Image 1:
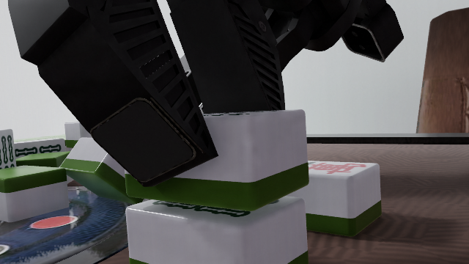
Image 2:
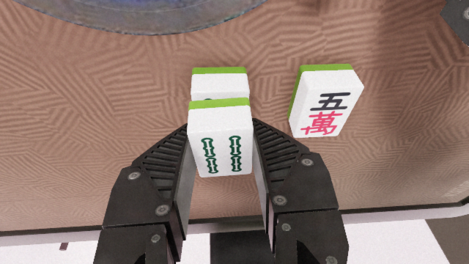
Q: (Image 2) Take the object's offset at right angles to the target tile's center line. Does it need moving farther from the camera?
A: No.
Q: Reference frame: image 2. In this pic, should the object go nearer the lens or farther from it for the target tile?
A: Nearer
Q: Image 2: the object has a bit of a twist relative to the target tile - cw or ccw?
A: ccw
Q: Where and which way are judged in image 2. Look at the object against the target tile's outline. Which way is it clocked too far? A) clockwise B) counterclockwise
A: B
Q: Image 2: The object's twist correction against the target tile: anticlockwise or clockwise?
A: The twist correction is clockwise.
